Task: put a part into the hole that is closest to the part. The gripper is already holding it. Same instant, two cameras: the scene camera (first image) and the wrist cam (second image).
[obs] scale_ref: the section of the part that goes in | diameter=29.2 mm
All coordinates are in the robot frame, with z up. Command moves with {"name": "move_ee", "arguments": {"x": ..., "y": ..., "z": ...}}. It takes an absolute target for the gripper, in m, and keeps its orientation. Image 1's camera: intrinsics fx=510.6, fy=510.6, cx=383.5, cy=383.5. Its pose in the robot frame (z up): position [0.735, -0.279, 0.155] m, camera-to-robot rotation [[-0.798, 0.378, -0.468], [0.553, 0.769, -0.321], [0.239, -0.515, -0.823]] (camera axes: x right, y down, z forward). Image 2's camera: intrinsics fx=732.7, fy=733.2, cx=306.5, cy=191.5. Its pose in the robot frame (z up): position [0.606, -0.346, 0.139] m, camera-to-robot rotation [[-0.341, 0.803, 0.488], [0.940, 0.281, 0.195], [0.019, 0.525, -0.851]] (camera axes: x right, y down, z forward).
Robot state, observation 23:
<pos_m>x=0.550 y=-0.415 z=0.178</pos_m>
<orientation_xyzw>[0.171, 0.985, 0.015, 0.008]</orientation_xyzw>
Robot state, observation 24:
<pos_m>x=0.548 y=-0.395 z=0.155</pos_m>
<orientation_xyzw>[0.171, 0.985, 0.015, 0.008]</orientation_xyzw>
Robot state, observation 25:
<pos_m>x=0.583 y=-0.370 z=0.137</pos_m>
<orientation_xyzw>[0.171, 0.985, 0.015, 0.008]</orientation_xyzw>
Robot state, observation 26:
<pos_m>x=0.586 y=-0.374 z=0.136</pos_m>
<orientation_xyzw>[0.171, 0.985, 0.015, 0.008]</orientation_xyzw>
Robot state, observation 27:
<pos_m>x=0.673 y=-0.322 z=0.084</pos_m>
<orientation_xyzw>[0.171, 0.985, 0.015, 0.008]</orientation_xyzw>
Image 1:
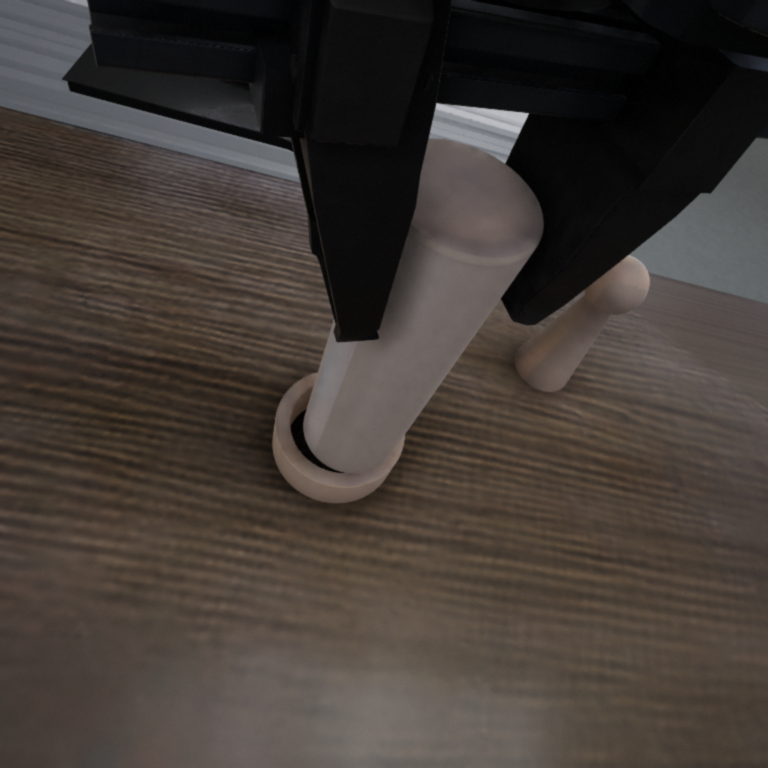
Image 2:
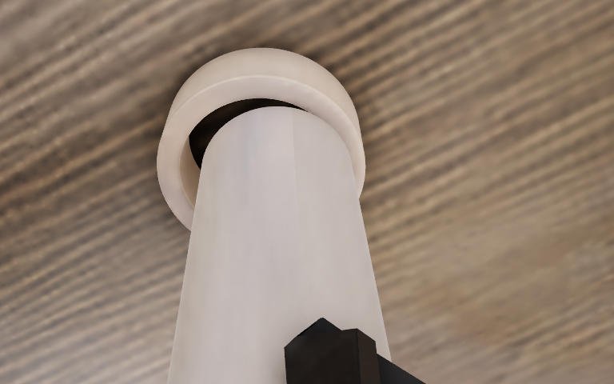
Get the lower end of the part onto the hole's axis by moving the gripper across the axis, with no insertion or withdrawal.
{"name": "move_ee", "arguments": {"x": 0.674, "y": -0.325, "z": 0.084}}
